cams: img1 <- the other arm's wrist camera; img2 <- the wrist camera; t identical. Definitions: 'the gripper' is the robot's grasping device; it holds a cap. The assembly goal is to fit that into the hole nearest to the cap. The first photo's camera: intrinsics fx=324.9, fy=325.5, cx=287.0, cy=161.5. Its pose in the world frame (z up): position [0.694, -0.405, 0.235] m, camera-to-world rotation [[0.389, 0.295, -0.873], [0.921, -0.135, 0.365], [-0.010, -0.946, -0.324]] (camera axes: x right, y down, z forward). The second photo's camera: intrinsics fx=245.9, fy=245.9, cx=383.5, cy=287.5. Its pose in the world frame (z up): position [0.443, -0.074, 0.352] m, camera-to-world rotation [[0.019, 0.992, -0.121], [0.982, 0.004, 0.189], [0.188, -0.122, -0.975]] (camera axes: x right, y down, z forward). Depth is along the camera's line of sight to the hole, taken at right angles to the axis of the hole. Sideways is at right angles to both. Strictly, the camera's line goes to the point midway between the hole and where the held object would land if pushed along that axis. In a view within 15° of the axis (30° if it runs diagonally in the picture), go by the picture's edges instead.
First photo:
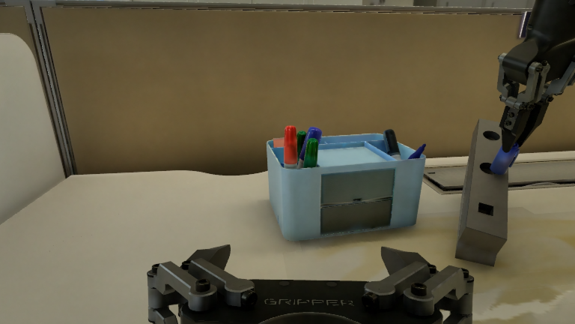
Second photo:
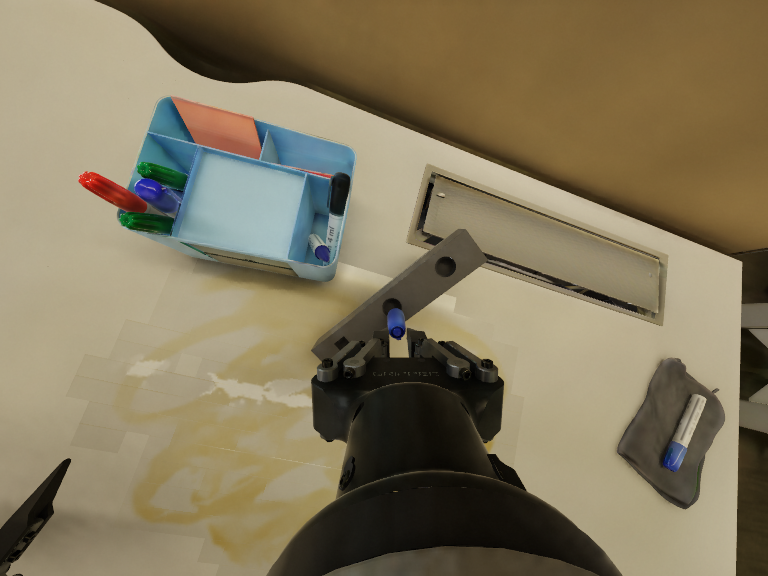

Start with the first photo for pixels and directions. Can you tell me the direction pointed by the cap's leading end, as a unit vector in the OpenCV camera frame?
[0.05, 0.73, 0.68]

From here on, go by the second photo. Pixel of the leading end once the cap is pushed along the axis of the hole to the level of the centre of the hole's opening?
x=395, y=315

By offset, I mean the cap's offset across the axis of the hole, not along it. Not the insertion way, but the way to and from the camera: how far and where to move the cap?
9 mm closer to the camera

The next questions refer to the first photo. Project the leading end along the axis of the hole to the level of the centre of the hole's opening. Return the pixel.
x=497, y=171

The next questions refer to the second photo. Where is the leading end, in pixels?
x=395, y=315

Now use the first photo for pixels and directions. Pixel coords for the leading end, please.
x=497, y=170

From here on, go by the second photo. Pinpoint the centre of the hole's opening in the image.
x=391, y=307

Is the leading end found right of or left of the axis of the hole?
Right

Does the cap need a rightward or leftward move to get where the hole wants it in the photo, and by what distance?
Leftward, 4 mm

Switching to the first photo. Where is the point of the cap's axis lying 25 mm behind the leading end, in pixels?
x=505, y=155

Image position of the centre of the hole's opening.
x=488, y=168

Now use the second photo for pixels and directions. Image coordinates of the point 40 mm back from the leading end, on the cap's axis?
x=397, y=331

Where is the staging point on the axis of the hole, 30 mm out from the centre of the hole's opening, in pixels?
x=391, y=317

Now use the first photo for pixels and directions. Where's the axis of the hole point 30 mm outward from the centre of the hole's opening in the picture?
x=497, y=151

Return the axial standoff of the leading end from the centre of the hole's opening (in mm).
3 mm
